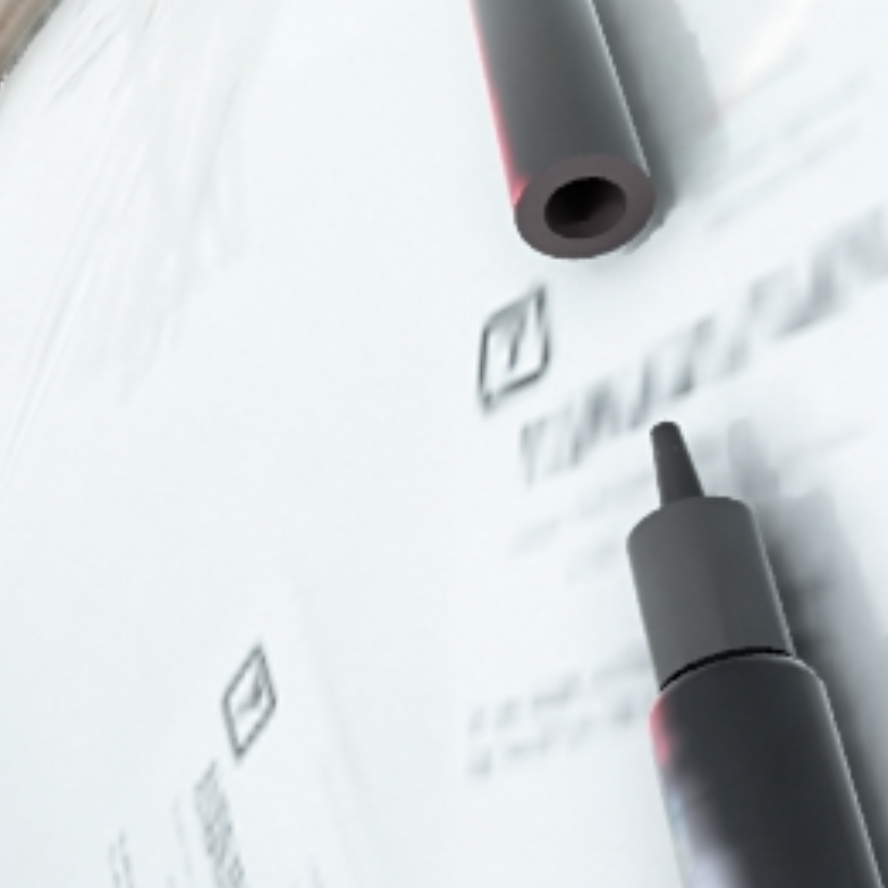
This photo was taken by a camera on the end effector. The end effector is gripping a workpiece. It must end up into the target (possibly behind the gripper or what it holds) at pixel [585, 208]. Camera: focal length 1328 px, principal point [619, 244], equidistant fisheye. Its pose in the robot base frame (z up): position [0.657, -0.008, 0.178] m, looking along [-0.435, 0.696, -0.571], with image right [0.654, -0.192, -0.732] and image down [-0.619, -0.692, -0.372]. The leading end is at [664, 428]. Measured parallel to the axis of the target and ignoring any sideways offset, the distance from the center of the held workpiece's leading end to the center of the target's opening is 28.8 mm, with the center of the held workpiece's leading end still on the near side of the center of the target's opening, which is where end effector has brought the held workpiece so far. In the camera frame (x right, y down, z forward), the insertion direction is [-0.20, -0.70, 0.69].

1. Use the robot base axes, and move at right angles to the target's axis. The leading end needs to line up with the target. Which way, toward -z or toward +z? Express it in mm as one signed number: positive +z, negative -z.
2.6
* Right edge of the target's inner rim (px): [626, 197]
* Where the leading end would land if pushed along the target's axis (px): [604, 217]
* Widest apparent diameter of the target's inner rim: 85 px
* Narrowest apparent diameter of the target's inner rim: 60 px
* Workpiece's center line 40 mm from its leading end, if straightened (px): [778, 828]
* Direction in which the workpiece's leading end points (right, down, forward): [-0.17, -0.67, 0.72]

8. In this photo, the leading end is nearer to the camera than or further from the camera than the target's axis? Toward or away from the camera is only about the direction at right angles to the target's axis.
Further

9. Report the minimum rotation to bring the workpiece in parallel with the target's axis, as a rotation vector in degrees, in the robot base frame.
[3, 0, -1]

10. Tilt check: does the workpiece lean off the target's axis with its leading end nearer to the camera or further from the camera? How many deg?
Further, 2.9 degrees

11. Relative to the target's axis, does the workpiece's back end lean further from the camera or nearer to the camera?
Nearer

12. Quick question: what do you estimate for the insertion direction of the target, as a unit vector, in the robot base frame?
[0.00, 1.00, 0.02]

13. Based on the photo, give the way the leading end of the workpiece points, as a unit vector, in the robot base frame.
[-0.01, 1.00, -0.04]
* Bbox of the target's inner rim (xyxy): [543, 177, 626, 239]
